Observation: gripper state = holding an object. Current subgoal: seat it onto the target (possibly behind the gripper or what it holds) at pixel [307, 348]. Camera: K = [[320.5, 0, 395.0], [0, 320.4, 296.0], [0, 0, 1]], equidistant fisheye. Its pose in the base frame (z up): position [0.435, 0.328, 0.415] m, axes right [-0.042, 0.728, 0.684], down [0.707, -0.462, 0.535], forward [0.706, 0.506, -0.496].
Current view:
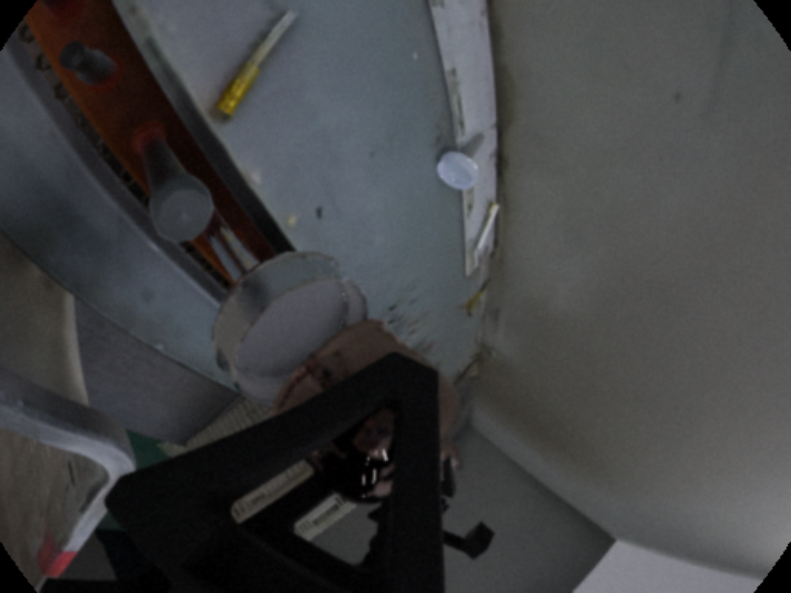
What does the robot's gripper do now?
Swing the object's back end 7° toward the camera, pivoting on its leading end. Move the object 17.6 mm toward the camera. Then guide it straight on.
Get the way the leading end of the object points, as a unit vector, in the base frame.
[-0.10, -0.06, -0.99]
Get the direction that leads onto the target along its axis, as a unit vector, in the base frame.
[0.00, 0.00, -1.00]
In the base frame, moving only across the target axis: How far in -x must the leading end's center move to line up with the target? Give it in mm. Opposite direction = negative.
17.1
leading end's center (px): (334, 380)
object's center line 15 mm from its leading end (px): (363, 409)
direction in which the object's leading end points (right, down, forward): [-0.72, -0.58, 0.39]
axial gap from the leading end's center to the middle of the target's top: 5.6 mm
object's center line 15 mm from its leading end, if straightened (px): (361, 409)
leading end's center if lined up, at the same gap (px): (317, 360)
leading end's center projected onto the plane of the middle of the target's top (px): (325, 370)
